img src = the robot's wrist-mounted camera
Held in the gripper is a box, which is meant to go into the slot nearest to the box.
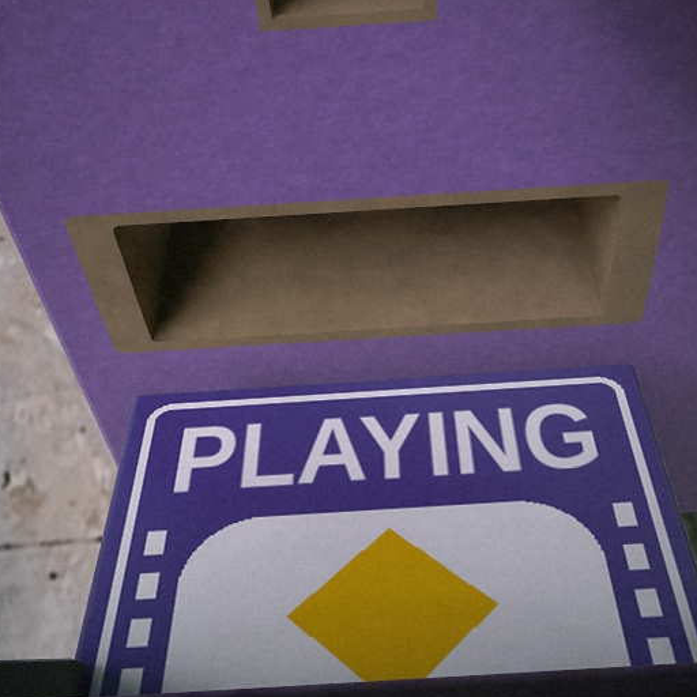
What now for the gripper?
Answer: Tilt the box's back end 7° away from the camera, pivoting on its leading end. Move the box 1.3 mm left and 11.0 mm toward the camera. Then slide it straight in.

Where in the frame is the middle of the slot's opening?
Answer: (371, 273)

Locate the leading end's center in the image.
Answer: (387, 431)

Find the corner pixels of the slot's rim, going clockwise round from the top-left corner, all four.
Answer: (110, 226), (623, 194), (603, 315), (151, 342)

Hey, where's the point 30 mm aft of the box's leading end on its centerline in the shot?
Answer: (395, 645)

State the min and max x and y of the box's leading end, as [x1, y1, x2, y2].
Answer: [133, 359, 633, 495]

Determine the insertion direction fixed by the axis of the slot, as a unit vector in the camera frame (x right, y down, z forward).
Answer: [-0.03, -0.74, 0.68]

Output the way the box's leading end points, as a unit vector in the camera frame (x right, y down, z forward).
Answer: [-0.03, -0.65, 0.76]

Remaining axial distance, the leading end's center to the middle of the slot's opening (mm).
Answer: 17.4 mm

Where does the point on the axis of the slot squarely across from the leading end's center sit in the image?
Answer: (374, 377)

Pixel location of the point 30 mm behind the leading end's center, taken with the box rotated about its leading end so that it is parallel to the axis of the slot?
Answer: (396, 662)
